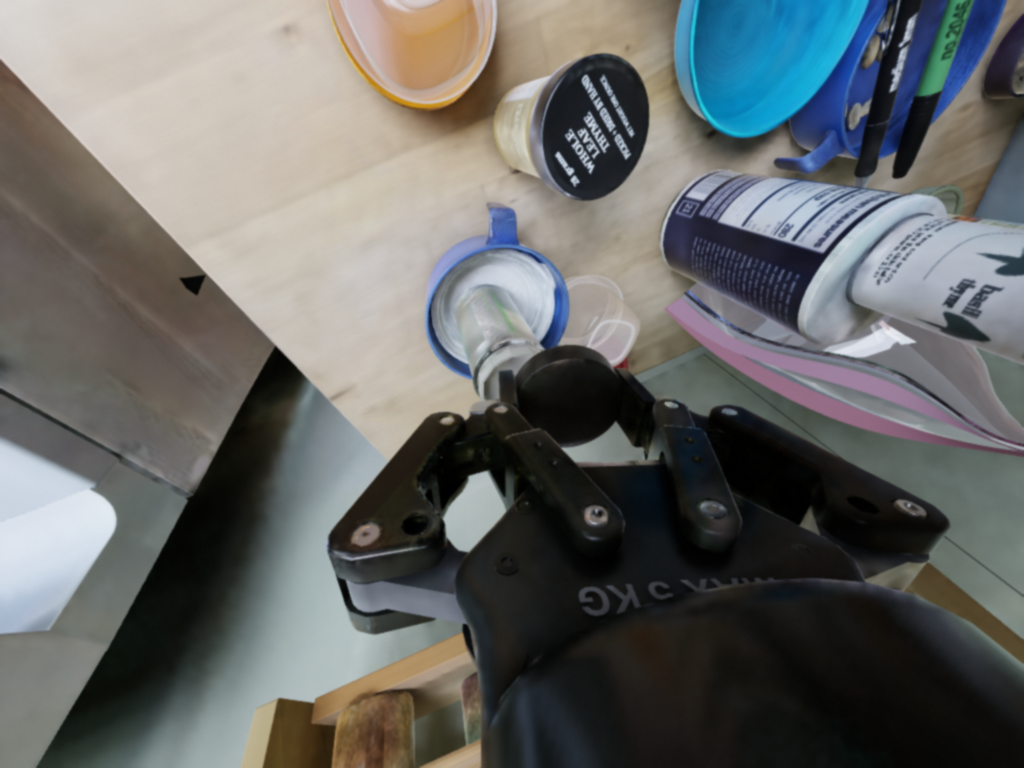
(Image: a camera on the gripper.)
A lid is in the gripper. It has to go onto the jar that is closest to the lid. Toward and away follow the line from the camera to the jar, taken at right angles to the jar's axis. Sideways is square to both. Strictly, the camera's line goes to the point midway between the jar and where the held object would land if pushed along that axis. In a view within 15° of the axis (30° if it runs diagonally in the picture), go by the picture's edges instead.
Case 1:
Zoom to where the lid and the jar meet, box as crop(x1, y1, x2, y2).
crop(450, 260, 660, 470)
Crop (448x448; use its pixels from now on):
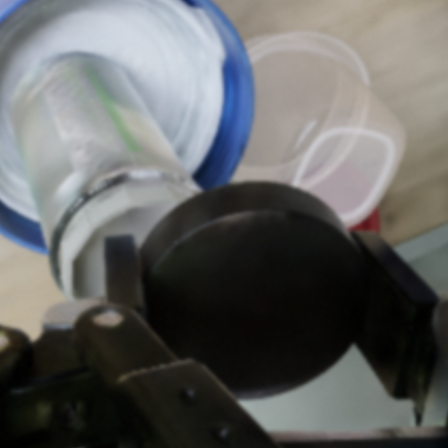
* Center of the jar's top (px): (145, 270)
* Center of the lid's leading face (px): (242, 281)
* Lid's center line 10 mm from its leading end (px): (251, 308)
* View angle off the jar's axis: 40°
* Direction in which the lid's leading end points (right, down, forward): [-0.07, -0.54, 0.84]

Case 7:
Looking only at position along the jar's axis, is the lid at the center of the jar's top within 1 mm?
No
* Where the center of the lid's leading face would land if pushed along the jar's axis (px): (196, 209)
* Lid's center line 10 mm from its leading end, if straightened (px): (260, 309)
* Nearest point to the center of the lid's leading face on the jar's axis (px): (183, 348)

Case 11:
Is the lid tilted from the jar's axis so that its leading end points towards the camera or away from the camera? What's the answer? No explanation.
Away

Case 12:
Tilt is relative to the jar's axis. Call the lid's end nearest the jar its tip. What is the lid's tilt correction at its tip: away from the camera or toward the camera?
The tip needs 8° toward the camera.

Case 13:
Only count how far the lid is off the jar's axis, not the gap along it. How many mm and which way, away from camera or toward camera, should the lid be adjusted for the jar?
10 mm away from the camera.

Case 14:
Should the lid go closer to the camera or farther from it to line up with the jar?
Farther

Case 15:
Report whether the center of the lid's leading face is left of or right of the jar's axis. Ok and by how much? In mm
19 mm right

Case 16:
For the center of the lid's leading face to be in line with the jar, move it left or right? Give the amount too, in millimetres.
19 mm left

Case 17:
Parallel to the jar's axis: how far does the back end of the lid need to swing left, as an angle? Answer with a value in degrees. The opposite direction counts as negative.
-9

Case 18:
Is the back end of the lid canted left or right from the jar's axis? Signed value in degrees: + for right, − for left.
-9
